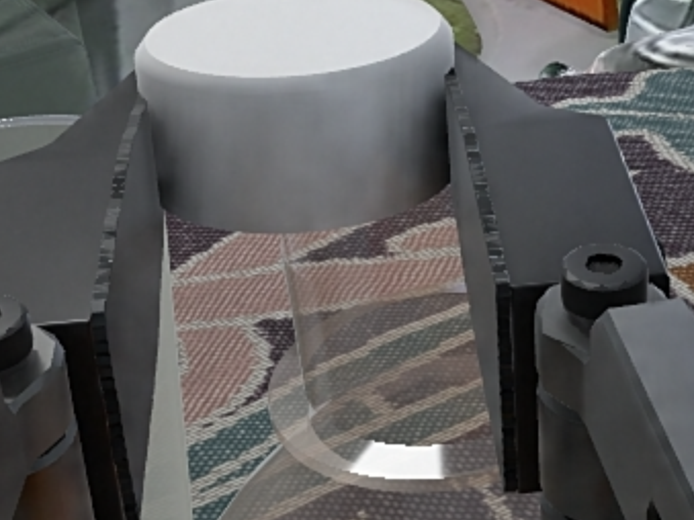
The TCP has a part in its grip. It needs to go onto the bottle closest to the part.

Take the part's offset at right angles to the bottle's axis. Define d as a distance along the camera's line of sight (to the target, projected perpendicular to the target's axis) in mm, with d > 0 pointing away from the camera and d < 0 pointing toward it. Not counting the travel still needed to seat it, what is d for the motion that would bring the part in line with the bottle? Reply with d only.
-9
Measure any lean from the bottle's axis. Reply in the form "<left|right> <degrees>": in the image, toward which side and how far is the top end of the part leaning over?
right 4
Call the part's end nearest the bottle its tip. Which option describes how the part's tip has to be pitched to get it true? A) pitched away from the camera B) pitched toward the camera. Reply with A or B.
A
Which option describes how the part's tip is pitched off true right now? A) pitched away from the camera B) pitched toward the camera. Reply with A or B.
B
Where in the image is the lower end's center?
[304, 168]
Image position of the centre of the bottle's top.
[442, 363]
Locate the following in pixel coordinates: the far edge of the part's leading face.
[301, 114]
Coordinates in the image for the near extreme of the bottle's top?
[463, 467]
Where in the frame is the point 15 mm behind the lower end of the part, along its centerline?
[293, 32]
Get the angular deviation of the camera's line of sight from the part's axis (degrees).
68 degrees
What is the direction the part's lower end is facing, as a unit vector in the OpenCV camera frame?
[0.05, 0.94, 0.34]
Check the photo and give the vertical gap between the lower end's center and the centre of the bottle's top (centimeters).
2.0 cm
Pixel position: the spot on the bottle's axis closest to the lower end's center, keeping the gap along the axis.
[420, 191]
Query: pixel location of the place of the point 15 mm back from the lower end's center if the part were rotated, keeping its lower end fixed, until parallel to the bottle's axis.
[283, 35]
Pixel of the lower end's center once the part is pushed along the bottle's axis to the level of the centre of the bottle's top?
[330, 333]
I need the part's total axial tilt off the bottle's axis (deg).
5 degrees
